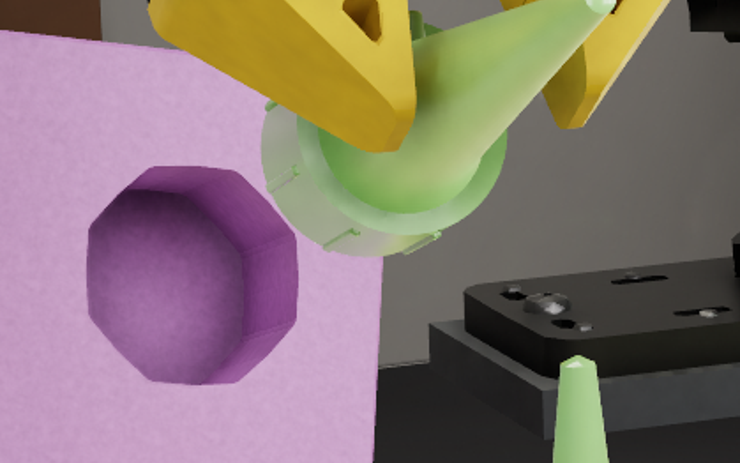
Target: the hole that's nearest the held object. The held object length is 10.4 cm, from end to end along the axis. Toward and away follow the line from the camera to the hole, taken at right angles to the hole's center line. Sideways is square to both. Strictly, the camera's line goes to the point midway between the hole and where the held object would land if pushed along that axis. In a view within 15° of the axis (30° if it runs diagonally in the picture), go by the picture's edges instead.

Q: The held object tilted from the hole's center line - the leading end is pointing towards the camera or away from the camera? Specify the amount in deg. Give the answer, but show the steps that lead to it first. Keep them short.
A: If it were straight, the held object would be seen about 21° from end-on
It's seen about 18° from end-on
Its tail end leans 21 - 18 = 3° towards the camera, so its leading end points away from the camera
Answer: away, 3 degrees
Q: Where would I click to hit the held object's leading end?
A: [363, 152]
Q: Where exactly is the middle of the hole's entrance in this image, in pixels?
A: [193, 275]
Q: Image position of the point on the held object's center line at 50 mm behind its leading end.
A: [466, 84]
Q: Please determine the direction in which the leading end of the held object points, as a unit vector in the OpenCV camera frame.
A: [-0.31, 0.13, 0.94]
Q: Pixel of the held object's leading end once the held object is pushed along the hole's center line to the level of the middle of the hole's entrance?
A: [183, 228]
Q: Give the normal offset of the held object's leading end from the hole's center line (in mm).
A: 7.6 mm
